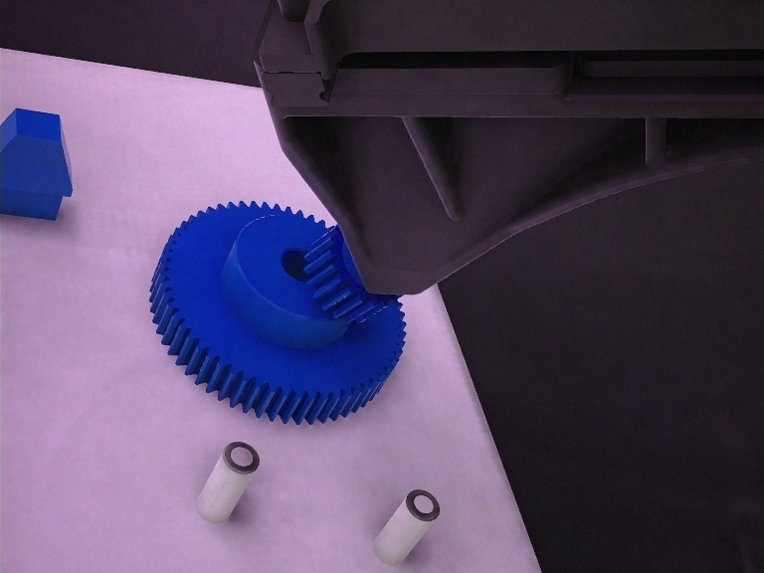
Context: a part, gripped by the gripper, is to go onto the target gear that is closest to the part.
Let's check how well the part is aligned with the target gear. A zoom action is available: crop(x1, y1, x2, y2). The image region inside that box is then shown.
crop(120, 100, 490, 470)
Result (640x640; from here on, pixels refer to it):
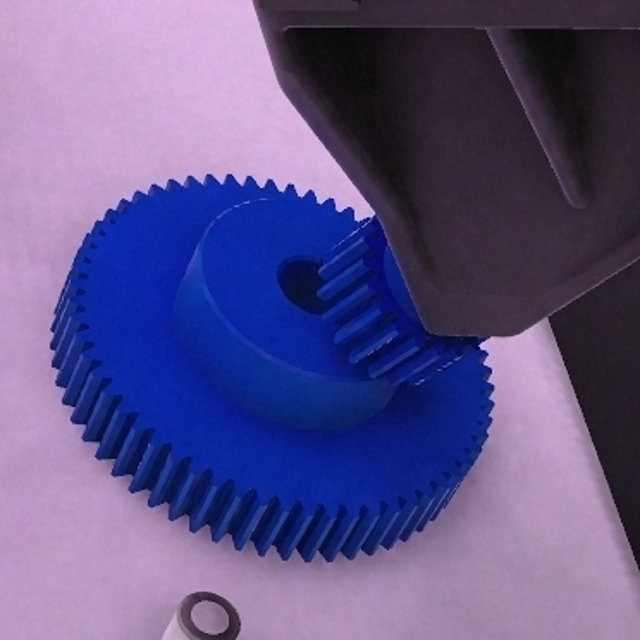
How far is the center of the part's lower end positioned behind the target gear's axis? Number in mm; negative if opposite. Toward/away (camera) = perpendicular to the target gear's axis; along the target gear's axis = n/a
-3
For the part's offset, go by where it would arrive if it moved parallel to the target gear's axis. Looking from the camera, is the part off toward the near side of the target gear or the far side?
Near side
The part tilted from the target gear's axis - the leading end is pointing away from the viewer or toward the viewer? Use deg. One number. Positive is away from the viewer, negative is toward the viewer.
8.4
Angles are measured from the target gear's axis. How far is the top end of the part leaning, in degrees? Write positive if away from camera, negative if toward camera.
-8.4°
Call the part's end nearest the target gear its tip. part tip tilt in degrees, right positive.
-18.0
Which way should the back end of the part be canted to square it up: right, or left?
It should be canted left.
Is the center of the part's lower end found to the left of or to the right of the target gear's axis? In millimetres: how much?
Right, 10 mm
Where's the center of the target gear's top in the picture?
(315, 285)
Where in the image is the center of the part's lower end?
(386, 309)
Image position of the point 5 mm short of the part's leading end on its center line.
(408, 294)
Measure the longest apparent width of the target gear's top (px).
245 px
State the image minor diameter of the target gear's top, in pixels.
163 px
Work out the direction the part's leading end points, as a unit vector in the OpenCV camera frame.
[-0.60, 0.38, 0.71]
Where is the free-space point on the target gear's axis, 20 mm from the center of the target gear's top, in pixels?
(368, 182)
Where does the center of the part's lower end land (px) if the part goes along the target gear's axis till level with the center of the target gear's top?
(372, 334)
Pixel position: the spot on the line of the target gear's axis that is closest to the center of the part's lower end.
(328, 259)
